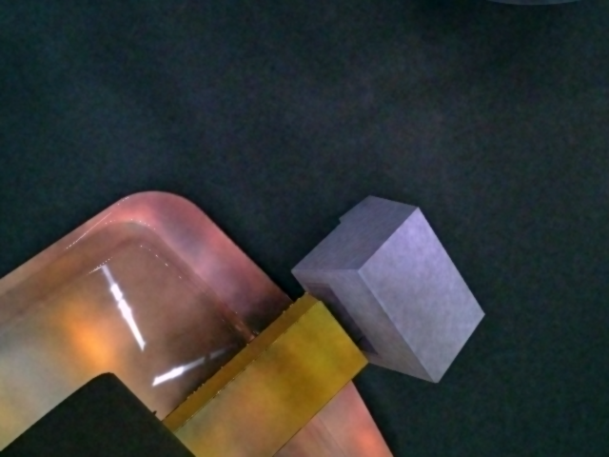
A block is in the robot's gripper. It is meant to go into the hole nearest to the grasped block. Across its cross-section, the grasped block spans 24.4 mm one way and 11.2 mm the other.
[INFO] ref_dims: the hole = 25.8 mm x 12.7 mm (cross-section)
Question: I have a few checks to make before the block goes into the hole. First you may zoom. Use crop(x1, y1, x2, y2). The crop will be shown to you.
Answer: crop(120, 137, 440, 457)
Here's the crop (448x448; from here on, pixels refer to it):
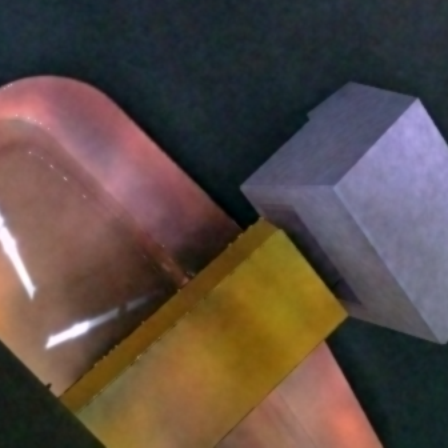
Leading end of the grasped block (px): (304, 264)
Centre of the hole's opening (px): (311, 256)
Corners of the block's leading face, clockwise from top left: (261, 215), (281, 227), (349, 315), (325, 296)
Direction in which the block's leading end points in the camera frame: [0.75, -0.63, 0.21]
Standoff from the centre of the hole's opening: 3.3 mm
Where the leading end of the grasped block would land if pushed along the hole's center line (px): (314, 253)
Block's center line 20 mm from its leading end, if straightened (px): (238, 338)
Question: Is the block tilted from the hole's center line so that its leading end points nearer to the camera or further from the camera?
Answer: Nearer
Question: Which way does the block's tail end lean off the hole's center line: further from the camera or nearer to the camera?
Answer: Further
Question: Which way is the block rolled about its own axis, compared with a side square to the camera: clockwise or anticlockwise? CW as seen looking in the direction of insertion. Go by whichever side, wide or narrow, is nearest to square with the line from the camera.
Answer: Clockwise
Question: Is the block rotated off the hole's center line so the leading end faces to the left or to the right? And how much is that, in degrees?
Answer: Right, 5°
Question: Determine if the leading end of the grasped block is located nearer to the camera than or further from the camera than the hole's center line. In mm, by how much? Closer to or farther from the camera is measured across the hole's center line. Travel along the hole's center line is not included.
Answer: Nearer, 2.3 mm
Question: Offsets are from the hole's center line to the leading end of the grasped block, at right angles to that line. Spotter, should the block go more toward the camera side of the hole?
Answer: No
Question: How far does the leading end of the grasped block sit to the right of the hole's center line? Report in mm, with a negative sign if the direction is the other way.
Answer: 0.1
